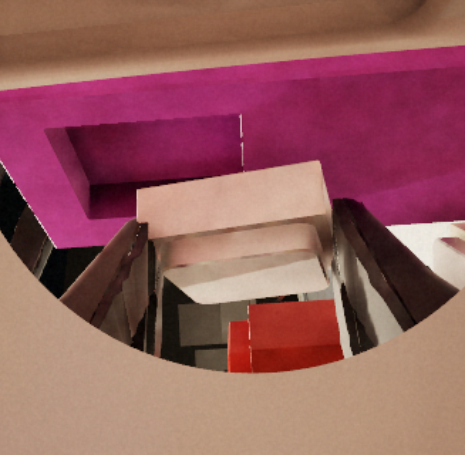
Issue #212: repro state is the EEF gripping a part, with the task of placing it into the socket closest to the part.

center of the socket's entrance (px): (155, 173)
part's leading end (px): (244, 208)
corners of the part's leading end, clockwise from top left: (135, 189), (319, 159), (335, 224), (187, 244)
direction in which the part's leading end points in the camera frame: [-0.05, -0.93, 0.35]
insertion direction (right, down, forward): [-0.04, -0.89, 0.45]
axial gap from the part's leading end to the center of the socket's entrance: 6 mm
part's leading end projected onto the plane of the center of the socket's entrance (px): (242, 181)
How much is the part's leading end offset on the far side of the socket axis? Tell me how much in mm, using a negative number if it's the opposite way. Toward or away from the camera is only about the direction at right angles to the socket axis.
4
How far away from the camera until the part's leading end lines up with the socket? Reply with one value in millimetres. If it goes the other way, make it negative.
-4
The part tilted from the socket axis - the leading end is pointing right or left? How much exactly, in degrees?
left, 1°
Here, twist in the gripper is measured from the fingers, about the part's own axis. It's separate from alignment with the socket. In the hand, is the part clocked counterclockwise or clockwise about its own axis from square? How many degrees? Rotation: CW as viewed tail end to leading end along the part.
counterclockwise, 9°
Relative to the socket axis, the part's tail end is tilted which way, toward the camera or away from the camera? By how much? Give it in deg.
away, 6°
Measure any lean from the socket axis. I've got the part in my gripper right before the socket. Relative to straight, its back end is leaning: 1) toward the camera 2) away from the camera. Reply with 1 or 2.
2
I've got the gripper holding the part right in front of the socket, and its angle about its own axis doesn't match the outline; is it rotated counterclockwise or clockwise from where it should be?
It's rotated 11° counterclockwise from where it should be.
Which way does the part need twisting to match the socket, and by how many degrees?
Clockwise, 11°
